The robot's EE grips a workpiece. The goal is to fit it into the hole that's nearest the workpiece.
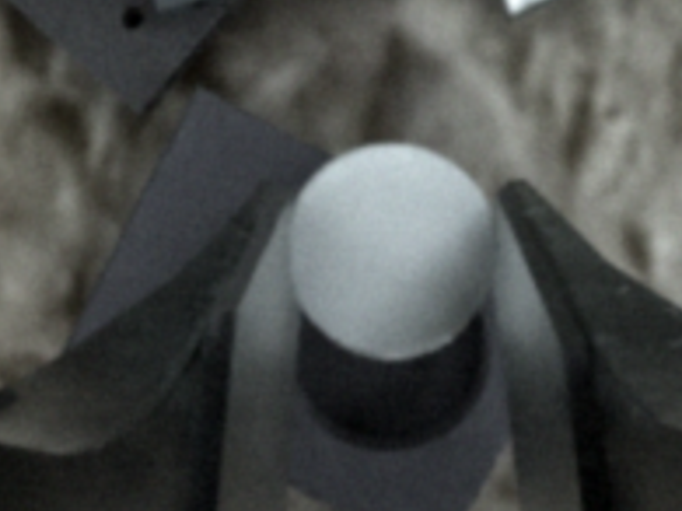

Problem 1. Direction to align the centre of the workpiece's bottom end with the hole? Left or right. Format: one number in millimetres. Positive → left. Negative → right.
0
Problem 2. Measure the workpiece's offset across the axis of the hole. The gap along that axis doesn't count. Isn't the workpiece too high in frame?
Yes
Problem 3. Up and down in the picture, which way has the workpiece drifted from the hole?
Up
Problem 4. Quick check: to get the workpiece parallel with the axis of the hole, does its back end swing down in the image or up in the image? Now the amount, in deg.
Down, 12°
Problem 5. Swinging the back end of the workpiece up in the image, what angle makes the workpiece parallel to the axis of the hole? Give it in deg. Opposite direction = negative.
-12
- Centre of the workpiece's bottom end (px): (391, 261)
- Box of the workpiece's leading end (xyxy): [294, 167, 489, 359]
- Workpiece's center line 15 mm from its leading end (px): (390, 246)
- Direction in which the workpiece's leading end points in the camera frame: [0.03, 0.30, 0.95]
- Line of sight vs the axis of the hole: 9°
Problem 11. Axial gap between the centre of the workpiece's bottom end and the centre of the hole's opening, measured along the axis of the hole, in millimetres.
Can't tell exactly from nearly end-on: probably 0 to 8 mm. A side view would help.
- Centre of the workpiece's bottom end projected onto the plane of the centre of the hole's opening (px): (390, 259)
